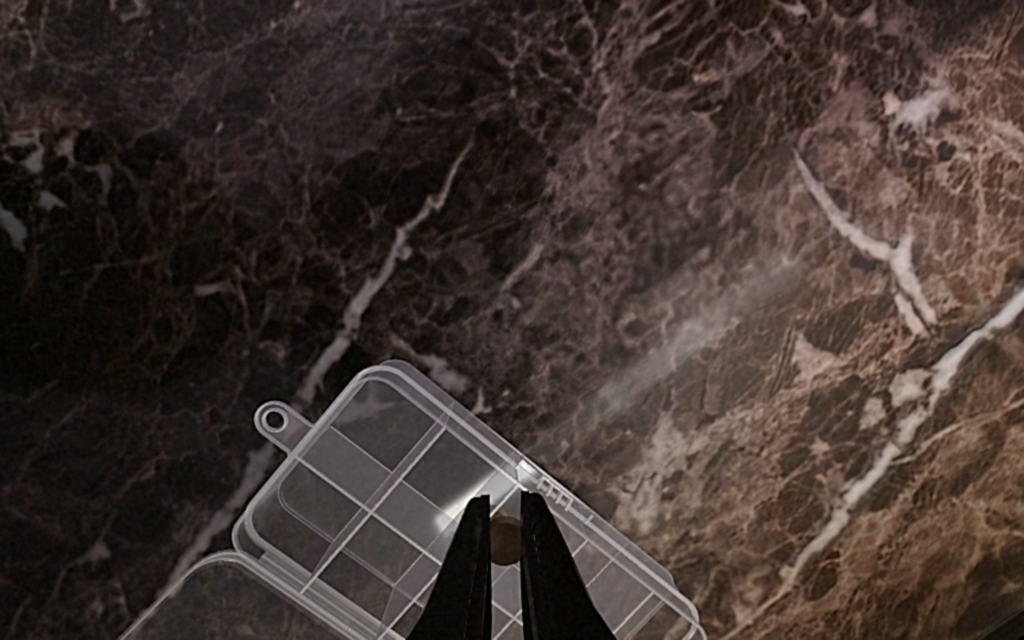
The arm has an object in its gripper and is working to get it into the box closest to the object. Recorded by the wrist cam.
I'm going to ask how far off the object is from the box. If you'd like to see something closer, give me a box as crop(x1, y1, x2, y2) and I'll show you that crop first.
crop(380, 380, 640, 640)
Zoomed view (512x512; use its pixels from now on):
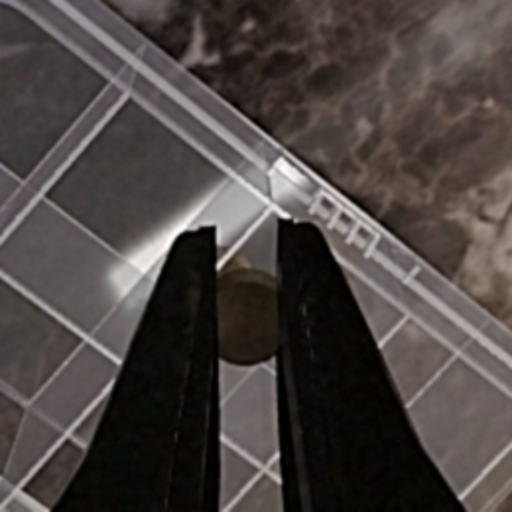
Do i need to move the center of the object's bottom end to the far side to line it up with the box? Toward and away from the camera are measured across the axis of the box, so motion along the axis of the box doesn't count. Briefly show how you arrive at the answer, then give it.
Leading end at (245, 301), box at (268, 340)
Gap along the axis ≈ 0.2 mm
Pushed straight in, it lands at (245, 300)
Its miss has a component of 41.4 px to the near side
Scale that way ≈ 6.68 px/mm
Offset = 41.4 / 6.68 = 6.2 mm
Answer: Yes
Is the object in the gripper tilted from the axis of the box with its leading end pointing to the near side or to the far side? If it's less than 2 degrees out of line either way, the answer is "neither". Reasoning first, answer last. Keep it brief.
If it were straight, the object would be seen about 37° from end-on
It's seen about 37° from end-on
Its back end leans 37 - 37 = 0°
Answer: neither
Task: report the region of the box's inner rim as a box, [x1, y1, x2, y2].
[130, 209, 405, 465]
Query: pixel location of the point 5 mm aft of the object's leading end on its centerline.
(246, 328)
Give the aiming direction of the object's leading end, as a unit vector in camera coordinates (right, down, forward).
[-0.03, -0.11, 0.99]
